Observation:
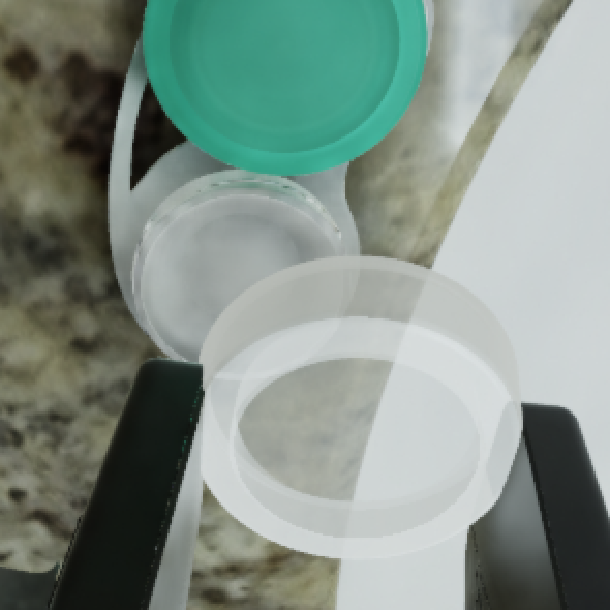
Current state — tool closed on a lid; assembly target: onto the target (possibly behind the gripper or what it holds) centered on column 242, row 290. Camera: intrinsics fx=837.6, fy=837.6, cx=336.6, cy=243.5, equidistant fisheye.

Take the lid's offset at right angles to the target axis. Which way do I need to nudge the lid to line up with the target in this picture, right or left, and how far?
Left, 10.1 mm
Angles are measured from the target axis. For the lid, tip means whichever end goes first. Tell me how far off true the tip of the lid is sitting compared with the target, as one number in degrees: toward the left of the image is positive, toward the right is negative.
-10.2°
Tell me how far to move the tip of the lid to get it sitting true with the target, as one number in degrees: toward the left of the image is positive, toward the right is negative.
10.2°
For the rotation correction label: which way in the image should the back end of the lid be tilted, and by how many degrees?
Right, 10.2°
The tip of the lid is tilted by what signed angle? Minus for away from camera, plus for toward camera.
+1.9°
